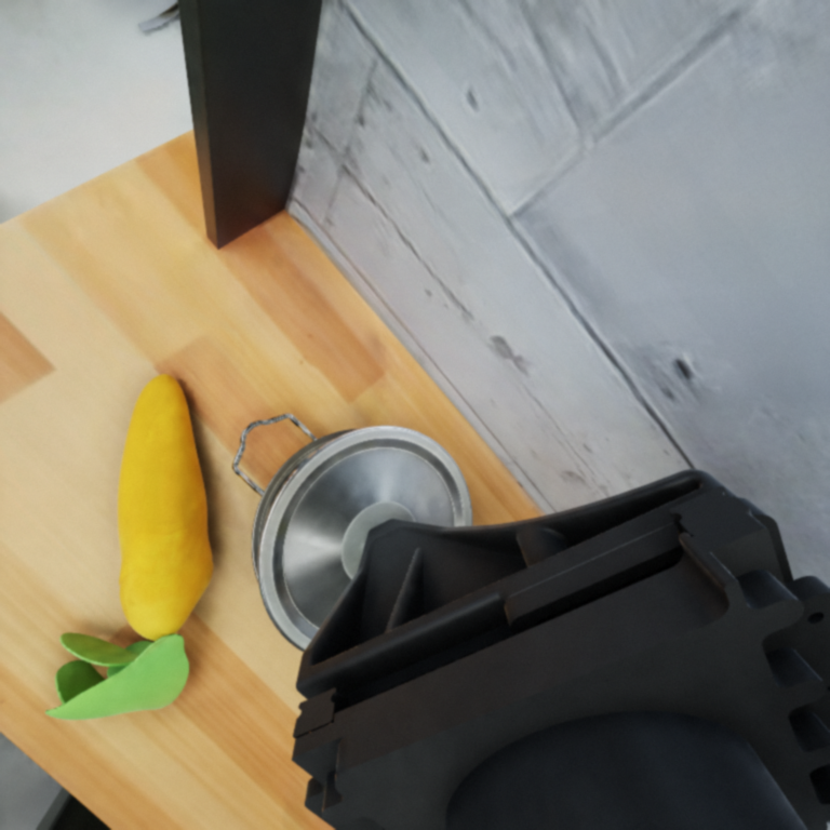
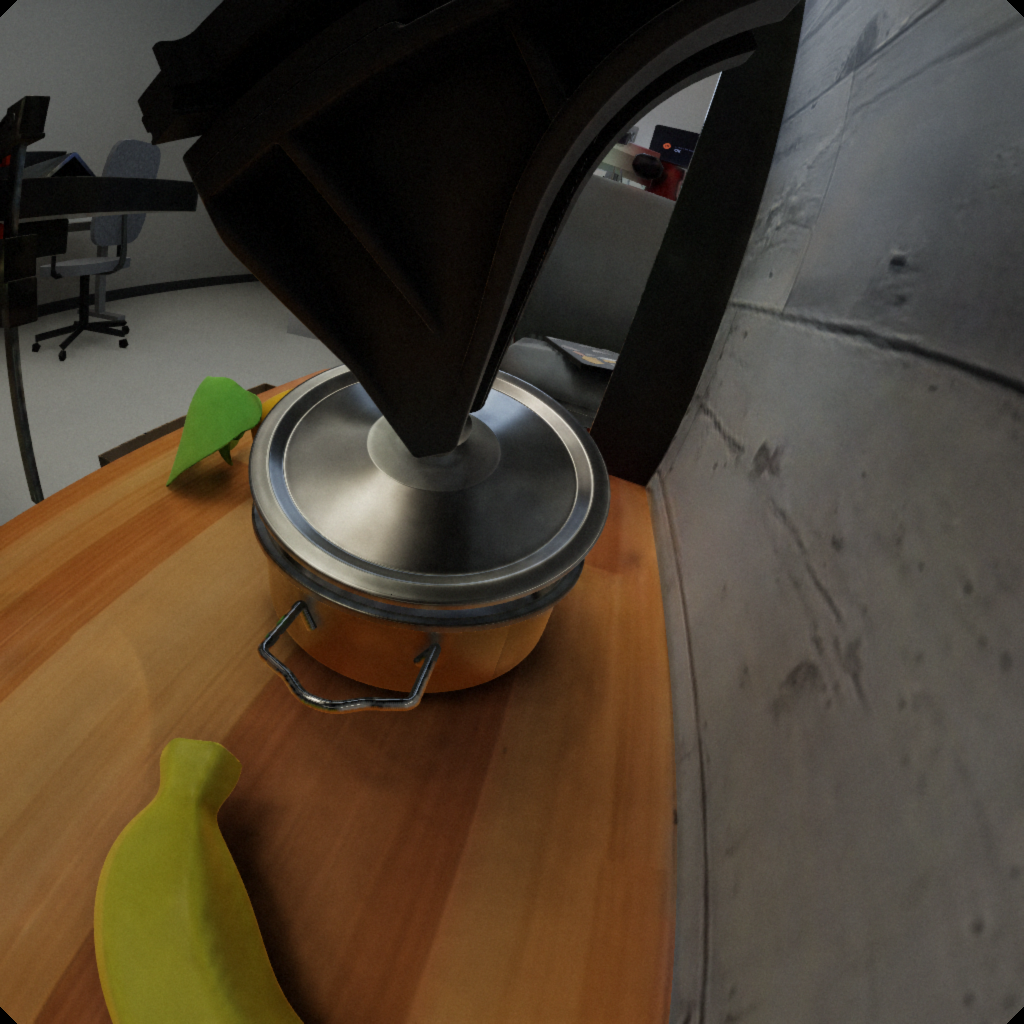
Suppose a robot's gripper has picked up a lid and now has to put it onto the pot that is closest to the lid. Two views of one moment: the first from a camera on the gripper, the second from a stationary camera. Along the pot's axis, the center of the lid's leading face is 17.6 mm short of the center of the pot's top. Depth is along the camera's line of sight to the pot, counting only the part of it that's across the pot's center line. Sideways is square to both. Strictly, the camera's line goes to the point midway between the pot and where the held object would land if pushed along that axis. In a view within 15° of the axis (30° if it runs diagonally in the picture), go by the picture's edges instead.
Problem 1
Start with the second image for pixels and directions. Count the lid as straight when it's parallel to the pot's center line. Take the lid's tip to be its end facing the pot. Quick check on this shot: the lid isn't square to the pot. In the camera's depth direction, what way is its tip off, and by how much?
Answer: Away from the camera, 17°
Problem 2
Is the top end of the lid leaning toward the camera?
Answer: Yes
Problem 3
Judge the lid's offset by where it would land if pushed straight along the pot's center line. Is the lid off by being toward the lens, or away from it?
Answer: Toward the lens, 1.6 mm.
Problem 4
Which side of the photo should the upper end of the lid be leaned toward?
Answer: The right.
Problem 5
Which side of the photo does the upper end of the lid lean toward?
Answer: The left.
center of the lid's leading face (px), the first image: (377, 541)
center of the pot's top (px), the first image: (365, 534)
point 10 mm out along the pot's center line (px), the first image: (370, 537)
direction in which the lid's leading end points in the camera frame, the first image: [-0.53, -0.07, 0.85]
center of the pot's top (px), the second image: (422, 506)
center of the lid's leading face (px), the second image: (433, 454)
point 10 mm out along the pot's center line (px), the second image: (428, 476)
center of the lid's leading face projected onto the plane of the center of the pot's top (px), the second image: (423, 509)
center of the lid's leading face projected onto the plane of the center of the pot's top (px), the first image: (368, 535)
